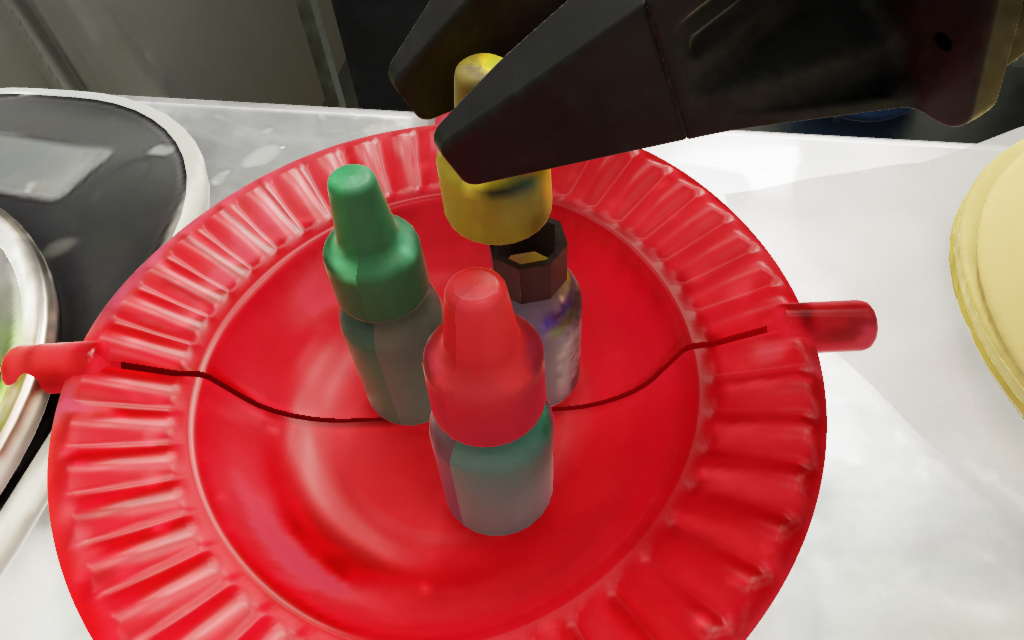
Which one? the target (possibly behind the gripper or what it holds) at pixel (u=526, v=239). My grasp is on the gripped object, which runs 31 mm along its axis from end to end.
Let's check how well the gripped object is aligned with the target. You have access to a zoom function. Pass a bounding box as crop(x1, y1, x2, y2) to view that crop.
crop(330, 0, 670, 340)
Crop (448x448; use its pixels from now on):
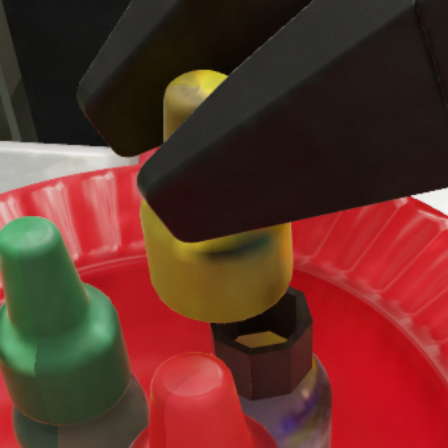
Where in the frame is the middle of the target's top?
(259,315)
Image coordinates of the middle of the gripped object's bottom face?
(221,272)
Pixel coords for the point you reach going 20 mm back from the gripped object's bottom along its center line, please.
(210,159)
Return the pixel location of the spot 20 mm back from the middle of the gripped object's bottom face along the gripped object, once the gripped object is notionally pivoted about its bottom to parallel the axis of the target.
(211,158)
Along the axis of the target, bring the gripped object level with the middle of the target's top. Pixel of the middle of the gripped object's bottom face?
(226,324)
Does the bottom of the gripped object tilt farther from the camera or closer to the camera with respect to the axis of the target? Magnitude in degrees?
0°
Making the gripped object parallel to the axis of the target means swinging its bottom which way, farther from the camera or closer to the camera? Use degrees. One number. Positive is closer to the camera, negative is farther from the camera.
0
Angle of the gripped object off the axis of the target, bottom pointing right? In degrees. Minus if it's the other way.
0
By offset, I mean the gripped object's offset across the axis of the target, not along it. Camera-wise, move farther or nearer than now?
Farther
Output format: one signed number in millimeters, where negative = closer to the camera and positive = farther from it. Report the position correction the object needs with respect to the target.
2
